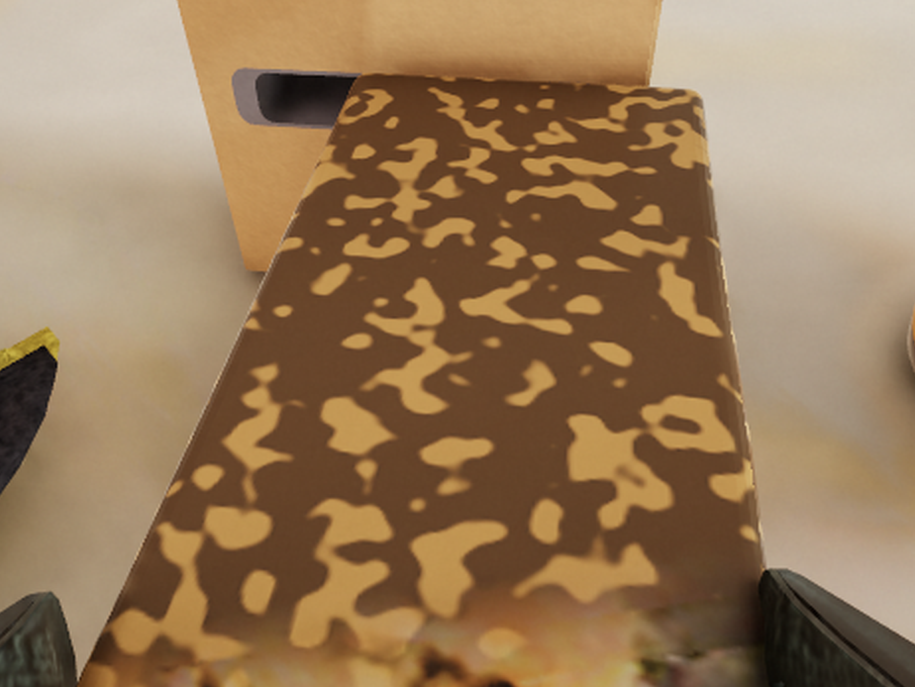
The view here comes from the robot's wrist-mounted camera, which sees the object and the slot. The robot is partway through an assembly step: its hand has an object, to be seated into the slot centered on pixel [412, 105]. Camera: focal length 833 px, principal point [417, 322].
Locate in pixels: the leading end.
[523, 98]
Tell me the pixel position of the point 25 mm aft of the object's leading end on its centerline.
[513, 160]
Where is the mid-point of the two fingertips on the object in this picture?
[406, 630]
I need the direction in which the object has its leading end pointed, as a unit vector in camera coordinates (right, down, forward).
[0.18, -0.70, 0.69]
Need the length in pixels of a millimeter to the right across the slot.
4.1
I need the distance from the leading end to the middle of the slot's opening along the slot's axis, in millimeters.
4.6
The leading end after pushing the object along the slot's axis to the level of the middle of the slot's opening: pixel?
[525, 88]
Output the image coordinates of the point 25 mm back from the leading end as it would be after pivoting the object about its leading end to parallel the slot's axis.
[511, 159]
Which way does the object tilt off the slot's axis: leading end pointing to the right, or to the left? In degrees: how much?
1 deg left
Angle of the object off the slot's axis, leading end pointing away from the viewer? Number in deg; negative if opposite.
0
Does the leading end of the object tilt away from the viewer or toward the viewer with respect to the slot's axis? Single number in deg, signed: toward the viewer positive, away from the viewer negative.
0
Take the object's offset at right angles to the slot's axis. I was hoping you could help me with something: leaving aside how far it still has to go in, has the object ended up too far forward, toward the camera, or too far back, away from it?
forward
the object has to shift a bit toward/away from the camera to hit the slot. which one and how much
away, 12.8 mm
